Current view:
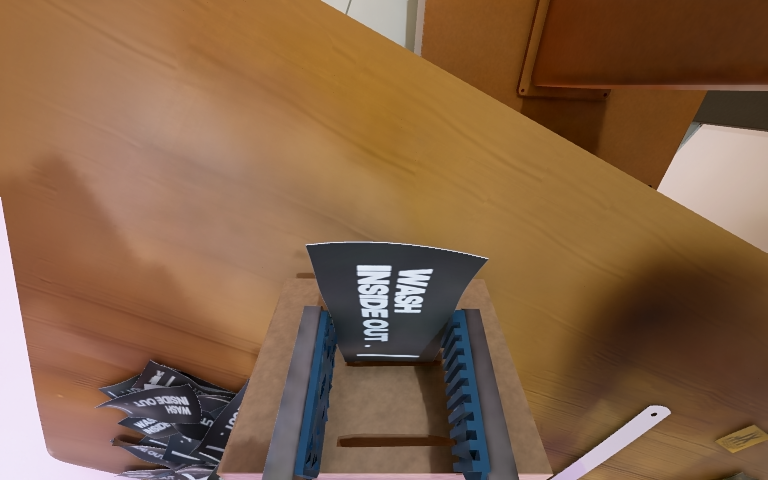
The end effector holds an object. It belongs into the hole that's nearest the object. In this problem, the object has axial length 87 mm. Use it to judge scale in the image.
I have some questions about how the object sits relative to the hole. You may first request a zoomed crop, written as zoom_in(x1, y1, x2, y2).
zoom_in(240, 140, 530, 430)
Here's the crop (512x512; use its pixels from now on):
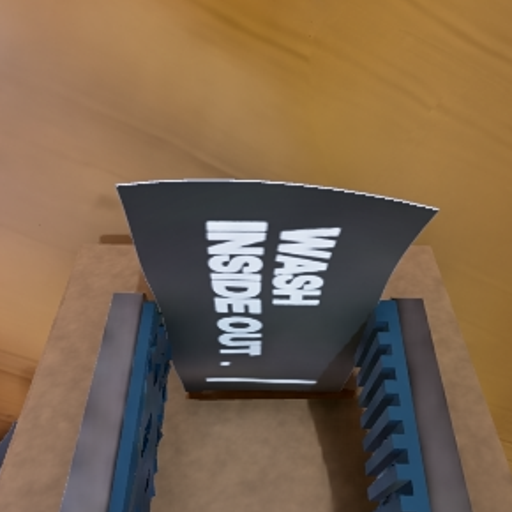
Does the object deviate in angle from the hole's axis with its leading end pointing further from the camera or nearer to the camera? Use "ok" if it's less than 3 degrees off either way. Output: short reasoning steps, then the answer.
Leading end at (262, 390)
50 mm back along its center line: (266, 310)
If it were straight, that would be at (266, 261)
The difference has a component of 45.3 px nearer to the camera
At about 4.28 px/mm, that's 45.3 / 4.28 = 10.6 mm
Its tail end leans asin(10.6 / 50) = 12° that way, so its leading end points further from the camera
So: further
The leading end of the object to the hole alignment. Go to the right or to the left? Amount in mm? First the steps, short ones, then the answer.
Leading end at (262, 390), hole at (271, 391)
Gap along the axis ≈ 0.3 mm
Pushed straight in, it lands at (262, 391)
Its miss has a component of 8.9 px to the left
Scale that way ≈ 3.88 px/mm
Offset = 8.9 / 3.88 = 2.3 mm
So: 2.3 mm right
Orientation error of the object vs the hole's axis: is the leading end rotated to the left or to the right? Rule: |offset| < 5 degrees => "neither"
neither
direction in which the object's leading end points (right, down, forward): [0.00, 0.62, 0.79]
